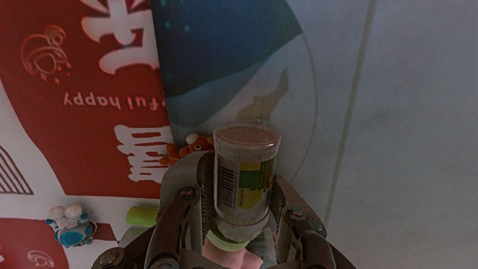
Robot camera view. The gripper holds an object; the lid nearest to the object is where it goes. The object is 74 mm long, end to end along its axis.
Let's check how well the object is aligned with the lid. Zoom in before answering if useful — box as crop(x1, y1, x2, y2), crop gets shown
crop(140, 39, 370, 269)
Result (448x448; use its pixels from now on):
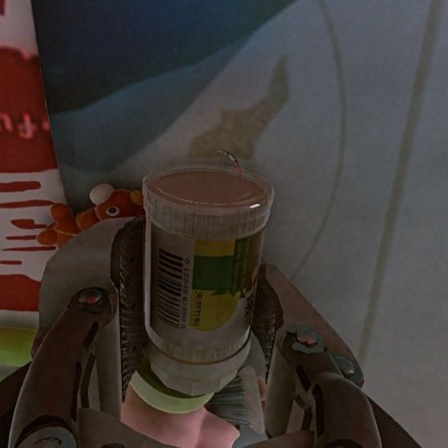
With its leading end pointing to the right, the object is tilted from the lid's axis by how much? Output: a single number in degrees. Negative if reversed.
13
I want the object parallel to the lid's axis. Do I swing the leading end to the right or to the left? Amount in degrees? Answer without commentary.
13° left
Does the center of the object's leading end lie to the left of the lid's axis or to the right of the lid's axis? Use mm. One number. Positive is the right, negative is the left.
7
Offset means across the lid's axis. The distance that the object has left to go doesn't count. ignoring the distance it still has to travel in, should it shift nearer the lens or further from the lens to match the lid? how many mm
further from the lens, 4 mm
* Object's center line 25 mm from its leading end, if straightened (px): (213, 306)
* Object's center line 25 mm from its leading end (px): (198, 302)
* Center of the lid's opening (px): (178, 348)
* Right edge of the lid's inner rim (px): (219, 369)
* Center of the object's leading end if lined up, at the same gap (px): (182, 337)
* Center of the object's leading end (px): (194, 352)
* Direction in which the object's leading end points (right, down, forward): [-0.06, 0.93, 0.35]
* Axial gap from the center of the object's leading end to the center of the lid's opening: 7 mm
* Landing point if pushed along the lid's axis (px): (189, 363)
